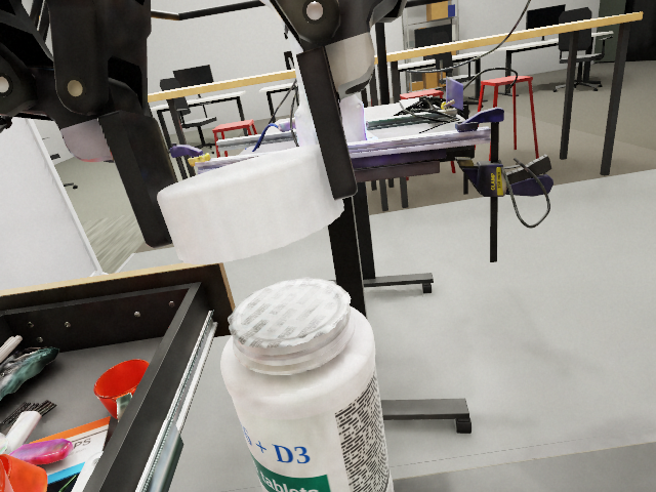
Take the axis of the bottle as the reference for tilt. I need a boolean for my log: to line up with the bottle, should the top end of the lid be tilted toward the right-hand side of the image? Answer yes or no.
yes

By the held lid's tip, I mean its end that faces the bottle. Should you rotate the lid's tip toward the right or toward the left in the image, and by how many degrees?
Toward the left, 5°

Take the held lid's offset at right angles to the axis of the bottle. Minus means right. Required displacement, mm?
-2.2 mm

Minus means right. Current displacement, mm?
2.2 mm

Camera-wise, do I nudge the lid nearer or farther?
nearer

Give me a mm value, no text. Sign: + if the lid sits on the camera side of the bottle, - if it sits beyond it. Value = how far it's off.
-2.2

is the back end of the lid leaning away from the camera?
yes
